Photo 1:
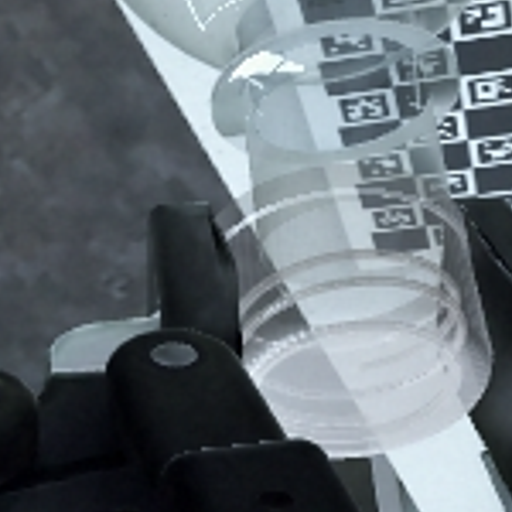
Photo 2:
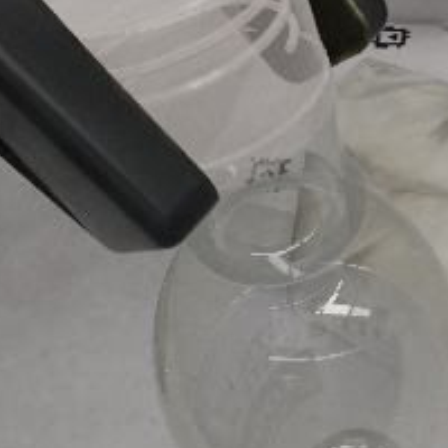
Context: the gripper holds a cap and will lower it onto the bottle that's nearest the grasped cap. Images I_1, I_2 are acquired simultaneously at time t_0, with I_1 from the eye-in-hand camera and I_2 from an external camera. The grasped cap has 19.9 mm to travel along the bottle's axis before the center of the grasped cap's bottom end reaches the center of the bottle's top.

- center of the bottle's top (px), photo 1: [336, 111]
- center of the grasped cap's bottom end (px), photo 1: [331, 250]
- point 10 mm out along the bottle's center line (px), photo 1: [347, 181]
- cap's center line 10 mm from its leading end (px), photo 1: [343, 321]
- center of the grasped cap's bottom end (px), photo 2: [223, 112]
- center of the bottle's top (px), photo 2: [273, 193]
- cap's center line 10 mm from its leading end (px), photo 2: [190, 47]
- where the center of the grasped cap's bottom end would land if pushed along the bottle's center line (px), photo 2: [253, 204]
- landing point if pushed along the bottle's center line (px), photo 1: [310, 106]

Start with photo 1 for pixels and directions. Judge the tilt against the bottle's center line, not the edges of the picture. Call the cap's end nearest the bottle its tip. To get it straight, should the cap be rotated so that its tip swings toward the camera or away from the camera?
Toward the camera

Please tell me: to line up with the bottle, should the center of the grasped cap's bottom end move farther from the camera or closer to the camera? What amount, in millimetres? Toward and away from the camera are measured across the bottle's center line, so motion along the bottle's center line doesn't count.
2.2 mm farther

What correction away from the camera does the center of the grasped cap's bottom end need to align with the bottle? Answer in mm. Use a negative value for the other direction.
2.2

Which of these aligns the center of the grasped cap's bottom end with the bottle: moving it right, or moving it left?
right

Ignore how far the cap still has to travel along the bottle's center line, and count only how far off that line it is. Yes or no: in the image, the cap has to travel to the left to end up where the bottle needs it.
No

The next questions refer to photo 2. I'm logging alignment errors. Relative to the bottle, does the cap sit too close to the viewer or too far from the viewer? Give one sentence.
It sits too close to the viewer.

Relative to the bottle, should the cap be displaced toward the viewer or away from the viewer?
Away from the viewer
